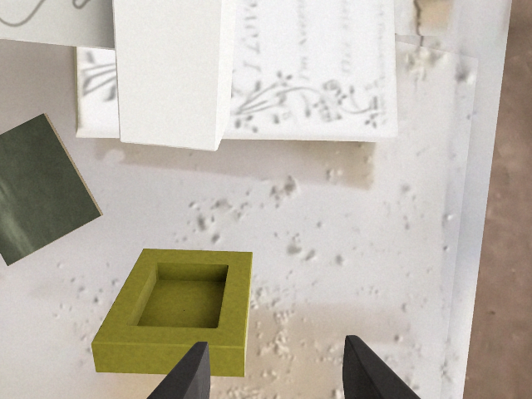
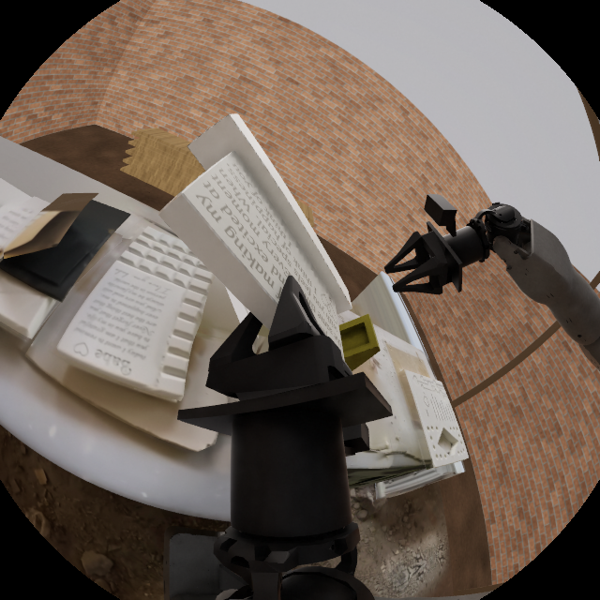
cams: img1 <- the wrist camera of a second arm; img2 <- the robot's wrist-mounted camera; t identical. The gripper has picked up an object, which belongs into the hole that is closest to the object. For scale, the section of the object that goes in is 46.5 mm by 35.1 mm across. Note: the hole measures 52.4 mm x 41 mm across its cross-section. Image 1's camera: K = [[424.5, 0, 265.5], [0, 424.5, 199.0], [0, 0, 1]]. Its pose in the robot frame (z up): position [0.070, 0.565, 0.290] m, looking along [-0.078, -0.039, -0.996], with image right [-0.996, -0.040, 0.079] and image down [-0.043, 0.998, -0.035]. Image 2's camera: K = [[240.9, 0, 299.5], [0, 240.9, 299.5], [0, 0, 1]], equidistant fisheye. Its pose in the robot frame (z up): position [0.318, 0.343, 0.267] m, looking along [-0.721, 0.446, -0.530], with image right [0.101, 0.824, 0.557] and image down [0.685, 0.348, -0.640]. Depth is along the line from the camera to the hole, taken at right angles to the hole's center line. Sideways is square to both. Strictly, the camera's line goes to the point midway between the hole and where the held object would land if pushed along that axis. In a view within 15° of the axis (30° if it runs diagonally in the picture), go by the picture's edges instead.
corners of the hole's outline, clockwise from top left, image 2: (335, 332), (364, 321), (369, 342), (339, 353)
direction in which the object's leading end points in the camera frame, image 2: [0.48, 0.62, 0.62]
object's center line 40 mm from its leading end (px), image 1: (182, 24)
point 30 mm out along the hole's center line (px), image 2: (345, 328)
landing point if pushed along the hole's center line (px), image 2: (354, 333)
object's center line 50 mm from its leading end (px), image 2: (319, 281)
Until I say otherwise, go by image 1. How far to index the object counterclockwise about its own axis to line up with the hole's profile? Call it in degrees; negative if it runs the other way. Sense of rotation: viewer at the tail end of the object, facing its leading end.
0
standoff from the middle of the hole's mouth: 84.3 mm
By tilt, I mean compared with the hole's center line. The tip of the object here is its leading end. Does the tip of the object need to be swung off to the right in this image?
Yes.
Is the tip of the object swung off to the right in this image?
No.
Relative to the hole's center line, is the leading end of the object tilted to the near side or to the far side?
far side
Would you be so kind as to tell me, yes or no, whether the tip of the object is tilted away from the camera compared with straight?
Yes
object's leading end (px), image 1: (181, 129)
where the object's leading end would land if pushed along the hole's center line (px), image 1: (190, 299)
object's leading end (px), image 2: (334, 305)
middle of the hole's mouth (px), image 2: (351, 337)
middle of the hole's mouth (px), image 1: (183, 291)
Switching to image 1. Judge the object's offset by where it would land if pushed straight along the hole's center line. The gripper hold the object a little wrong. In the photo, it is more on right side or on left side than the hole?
Right side
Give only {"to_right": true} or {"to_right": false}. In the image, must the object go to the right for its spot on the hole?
{"to_right": false}
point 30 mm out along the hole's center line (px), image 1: (179, 239)
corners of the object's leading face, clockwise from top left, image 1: (118, 142), (152, 112), (229, 120), (216, 152)
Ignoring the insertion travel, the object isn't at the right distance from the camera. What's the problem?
It's too close to the camera.
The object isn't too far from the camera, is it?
No, it isn't.
